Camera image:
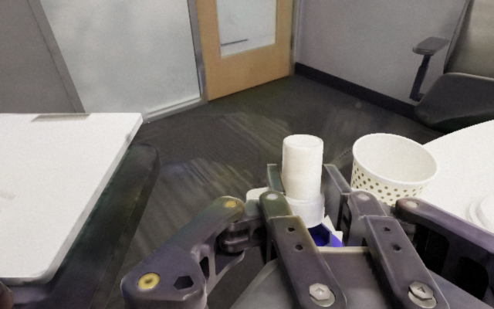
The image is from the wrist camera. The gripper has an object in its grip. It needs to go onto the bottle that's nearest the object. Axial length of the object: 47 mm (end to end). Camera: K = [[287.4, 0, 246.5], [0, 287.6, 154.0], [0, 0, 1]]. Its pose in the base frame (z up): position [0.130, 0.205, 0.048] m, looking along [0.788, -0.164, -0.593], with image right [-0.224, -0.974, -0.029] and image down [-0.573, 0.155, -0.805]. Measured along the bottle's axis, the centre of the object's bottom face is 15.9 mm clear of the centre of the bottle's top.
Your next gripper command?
Tilt the object's top 3° to the right and 13° toward the viewer, pivoting on its lower end. Shift the object 10.6 mm to the right. Then push it straight on.
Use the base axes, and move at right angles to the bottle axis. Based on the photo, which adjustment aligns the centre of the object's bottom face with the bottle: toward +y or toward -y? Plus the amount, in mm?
9.2 mm -y
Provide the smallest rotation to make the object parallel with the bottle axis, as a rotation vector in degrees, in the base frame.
[-3, -13, 0]
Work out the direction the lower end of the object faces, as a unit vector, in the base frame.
[-0.23, 0.06, -0.97]
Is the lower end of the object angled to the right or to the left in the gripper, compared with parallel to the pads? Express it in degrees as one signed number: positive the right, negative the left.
1
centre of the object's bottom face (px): (299, 214)
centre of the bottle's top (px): (314, 234)
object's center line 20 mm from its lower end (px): (300, 184)
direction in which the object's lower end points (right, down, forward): [0.02, 0.92, 0.38]
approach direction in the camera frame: [0.03, 0.80, 0.59]
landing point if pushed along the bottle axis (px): (297, 231)
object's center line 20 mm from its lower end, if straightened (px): (302, 189)
